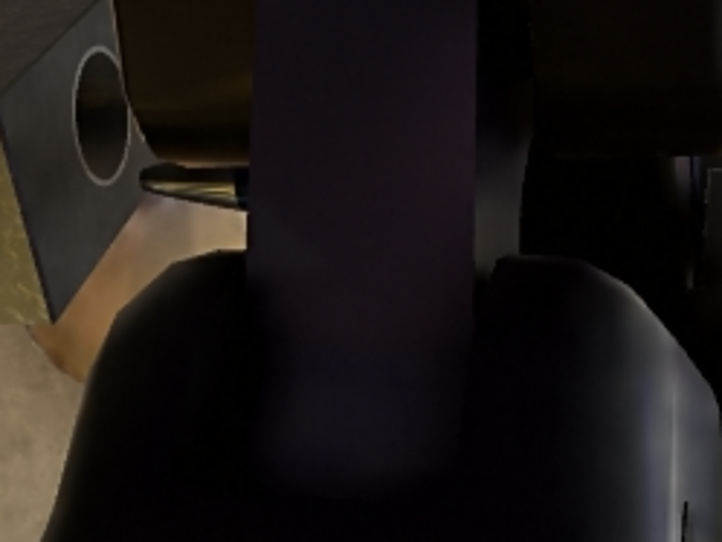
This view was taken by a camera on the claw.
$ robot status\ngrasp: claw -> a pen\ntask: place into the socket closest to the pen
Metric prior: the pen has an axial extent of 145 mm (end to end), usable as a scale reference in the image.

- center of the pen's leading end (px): (144, 179)
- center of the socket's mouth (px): (102, 115)
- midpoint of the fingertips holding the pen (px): (632, 154)
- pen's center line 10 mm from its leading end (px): (216, 178)
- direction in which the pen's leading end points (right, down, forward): [-0.89, 0.03, 0.45]
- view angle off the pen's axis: 65°
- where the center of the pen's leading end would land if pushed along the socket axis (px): (112, 179)
